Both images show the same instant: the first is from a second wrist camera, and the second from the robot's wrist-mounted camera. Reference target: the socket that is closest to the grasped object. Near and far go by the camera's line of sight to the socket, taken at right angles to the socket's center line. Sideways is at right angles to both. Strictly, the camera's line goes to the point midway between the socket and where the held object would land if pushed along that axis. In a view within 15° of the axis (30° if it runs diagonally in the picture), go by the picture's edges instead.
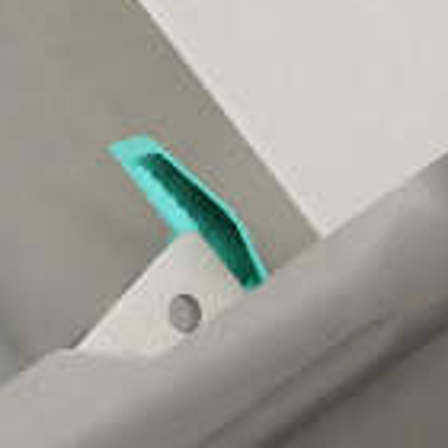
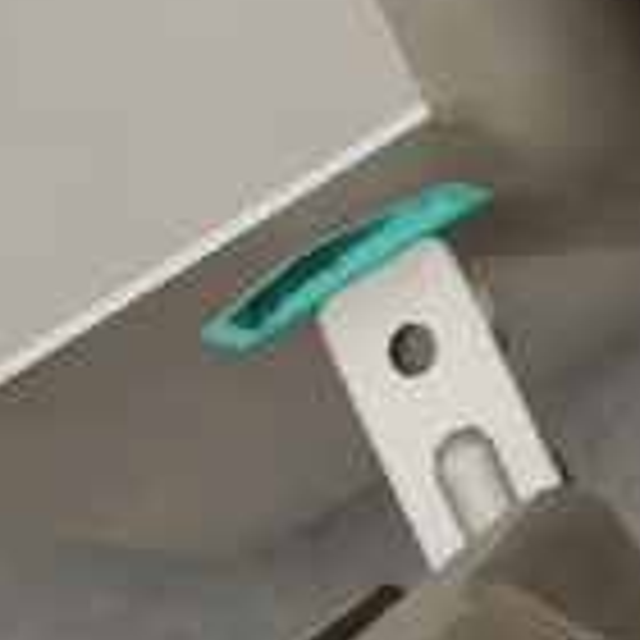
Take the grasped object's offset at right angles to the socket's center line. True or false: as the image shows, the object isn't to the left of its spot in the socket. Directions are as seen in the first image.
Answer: True

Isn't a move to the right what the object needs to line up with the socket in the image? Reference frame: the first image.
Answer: No
